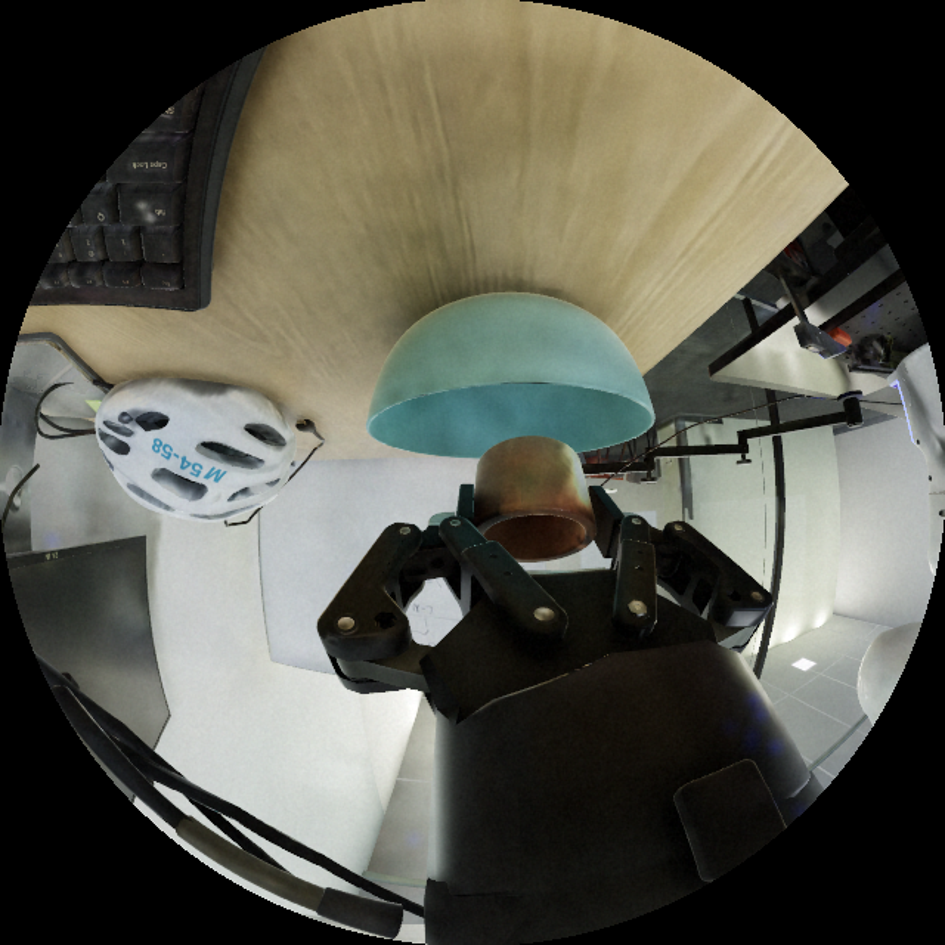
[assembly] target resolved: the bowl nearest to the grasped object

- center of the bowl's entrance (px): [511, 435]
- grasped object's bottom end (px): [528, 468]
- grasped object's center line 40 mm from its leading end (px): [532, 533]
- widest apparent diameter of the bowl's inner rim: 281 px
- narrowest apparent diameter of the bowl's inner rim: 73 px
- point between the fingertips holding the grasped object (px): [530, 496]
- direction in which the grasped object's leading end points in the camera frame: [0.05, -0.80, 0.60]
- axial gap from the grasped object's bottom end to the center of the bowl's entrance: 22.1 mm
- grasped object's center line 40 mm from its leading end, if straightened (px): [530, 540]
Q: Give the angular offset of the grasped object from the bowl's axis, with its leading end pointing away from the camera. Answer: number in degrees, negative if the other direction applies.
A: 30
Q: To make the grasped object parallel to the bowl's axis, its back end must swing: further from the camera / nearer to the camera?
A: further
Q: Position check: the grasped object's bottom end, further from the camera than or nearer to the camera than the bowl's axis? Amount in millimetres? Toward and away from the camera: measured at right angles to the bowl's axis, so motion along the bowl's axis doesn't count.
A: Unclear from this view: somewhere between 20.0 mm nearer and 3.0 mm nearer. A closer look or another angle would help.
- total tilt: 30 degrees
